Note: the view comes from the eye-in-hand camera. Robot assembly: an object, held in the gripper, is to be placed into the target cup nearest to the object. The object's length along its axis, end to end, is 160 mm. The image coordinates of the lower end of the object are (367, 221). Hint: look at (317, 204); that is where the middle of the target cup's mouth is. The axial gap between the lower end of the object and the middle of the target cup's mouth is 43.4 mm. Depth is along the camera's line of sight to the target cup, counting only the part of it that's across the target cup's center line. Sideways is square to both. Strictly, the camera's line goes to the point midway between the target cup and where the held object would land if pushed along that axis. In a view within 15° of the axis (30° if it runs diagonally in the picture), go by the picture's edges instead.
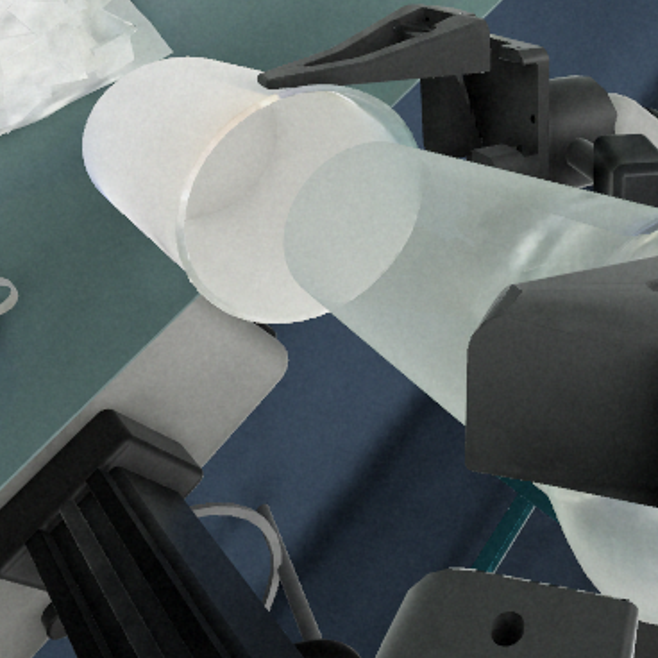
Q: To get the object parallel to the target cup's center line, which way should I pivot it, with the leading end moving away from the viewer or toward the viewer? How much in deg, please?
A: away, 2°
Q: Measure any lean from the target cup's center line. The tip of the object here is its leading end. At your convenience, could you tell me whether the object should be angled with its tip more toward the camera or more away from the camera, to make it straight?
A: Away
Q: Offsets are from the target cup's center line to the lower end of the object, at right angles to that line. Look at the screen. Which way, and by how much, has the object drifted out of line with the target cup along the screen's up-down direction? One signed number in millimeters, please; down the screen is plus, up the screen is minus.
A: -2.3 mm
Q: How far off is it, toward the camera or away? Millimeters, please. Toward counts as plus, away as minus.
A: +9.2 mm
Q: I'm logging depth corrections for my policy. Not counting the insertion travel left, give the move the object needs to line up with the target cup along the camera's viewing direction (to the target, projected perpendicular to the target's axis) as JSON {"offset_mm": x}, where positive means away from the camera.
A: {"offset_mm": 9.2}
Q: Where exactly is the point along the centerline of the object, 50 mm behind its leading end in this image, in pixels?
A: (470, 272)
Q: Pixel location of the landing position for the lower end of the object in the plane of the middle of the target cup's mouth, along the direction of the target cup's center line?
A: (300, 187)
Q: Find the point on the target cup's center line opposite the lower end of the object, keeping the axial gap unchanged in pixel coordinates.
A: (384, 238)
